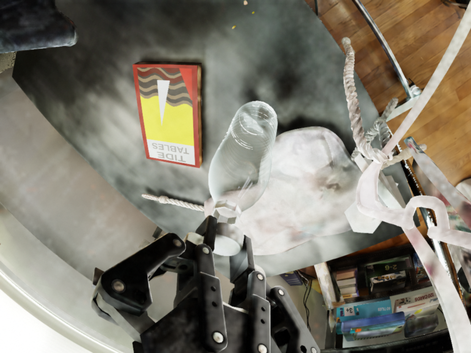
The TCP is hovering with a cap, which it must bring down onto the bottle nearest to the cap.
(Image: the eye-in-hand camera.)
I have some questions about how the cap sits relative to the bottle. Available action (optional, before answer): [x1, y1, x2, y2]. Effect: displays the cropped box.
[170, 170, 270, 270]
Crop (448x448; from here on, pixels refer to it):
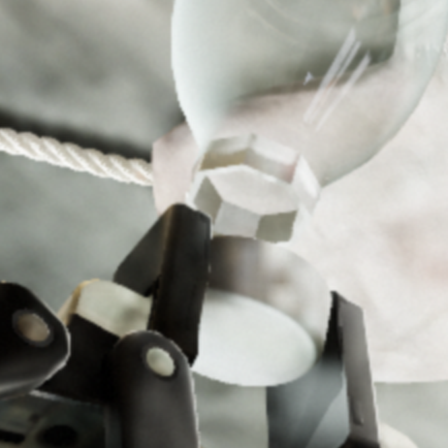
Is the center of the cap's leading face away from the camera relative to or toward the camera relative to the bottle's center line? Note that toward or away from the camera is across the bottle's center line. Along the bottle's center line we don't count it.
toward
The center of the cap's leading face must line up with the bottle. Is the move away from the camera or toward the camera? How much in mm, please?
away, 2.3 mm
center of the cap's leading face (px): (248, 288)
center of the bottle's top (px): (247, 209)
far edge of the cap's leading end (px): (233, 331)
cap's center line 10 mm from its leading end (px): (237, 334)
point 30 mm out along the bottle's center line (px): (203, 337)
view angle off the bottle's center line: 51°
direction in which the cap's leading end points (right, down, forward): [0.16, -0.63, 0.76]
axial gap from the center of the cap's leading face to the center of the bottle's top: 18.9 mm
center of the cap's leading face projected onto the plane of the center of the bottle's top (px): (272, 210)
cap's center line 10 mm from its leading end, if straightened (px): (233, 333)
